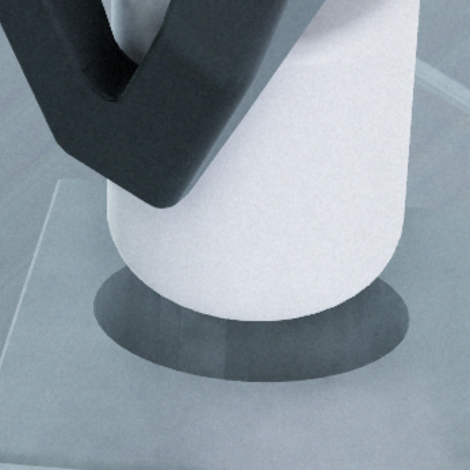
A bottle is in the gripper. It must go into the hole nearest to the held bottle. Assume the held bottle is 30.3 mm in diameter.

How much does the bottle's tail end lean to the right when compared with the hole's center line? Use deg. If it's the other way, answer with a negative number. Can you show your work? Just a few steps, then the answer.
Leading end at x=254, y=223
10 mm back along its center line: x=258, y=153
If it were straight, that would be at x=259, y=134
The difference has a component of 0.6 px to the left
At about 9.86 px/mm, that's 0.6 / 9.86 = 0.1 mm
Its tail end leans asin(0.1 / 10) = 1° that way, so its leading end points to the right
Answer: -1

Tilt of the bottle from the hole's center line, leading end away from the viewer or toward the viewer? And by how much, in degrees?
away, 20 degrees
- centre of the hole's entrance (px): x=251, y=311
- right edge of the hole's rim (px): x=409, y=319
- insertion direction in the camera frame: [-0.07, 0.92, 0.38]
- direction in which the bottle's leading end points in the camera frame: [-0.08, 0.73, 0.68]
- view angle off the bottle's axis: 45 degrees
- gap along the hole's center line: 10.0 mm
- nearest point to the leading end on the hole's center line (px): x=256, y=223
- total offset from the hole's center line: 0.3 mm
